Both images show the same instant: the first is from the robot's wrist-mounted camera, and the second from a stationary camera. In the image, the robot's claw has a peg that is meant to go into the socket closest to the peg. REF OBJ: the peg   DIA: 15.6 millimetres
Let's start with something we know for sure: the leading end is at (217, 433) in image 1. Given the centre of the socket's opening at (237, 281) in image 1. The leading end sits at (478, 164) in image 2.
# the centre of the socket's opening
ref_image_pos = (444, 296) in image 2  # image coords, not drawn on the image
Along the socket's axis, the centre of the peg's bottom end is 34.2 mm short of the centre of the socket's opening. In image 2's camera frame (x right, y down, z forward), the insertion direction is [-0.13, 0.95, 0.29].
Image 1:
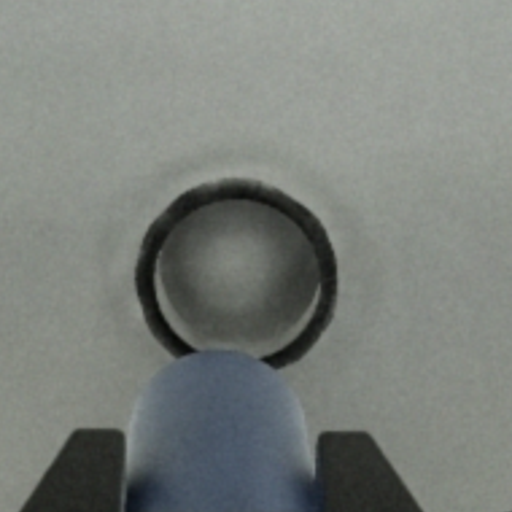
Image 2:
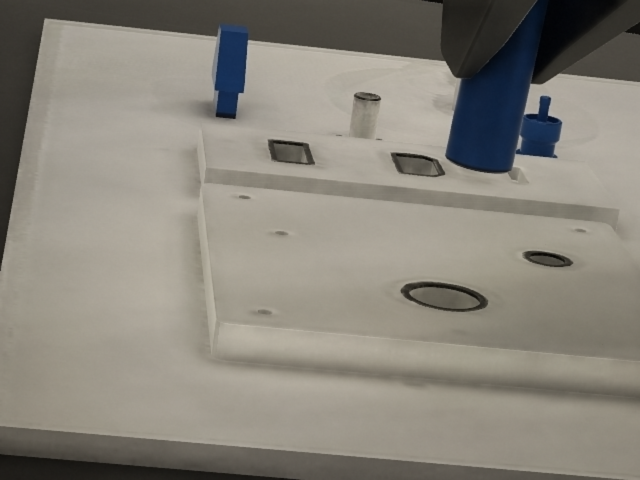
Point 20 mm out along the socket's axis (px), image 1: (228, 328)
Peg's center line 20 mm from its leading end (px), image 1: (220, 505)
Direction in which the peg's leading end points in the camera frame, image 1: [-0.05, -0.28, 0.96]
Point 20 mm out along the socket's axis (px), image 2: (457, 215)
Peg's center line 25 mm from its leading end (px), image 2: (500, 57)
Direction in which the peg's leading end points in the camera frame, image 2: [-0.18, 0.95, 0.27]
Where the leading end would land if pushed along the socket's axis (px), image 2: (456, 305)
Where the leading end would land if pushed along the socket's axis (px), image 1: (234, 339)
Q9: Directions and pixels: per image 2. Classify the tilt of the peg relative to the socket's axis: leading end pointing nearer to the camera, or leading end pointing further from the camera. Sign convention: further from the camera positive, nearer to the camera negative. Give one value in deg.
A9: -1
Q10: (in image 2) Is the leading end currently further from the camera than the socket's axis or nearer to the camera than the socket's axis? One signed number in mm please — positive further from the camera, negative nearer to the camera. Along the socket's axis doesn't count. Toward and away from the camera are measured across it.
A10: -5.3
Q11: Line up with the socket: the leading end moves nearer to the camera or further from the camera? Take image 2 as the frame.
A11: Further
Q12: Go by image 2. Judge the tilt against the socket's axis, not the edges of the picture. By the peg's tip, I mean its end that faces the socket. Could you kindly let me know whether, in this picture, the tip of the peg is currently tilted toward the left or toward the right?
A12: The tip is tilted toward the left.
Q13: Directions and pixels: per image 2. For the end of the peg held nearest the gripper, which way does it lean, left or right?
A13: right
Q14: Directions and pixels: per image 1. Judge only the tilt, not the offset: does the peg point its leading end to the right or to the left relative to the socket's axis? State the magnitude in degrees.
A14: Left, 3 degrees
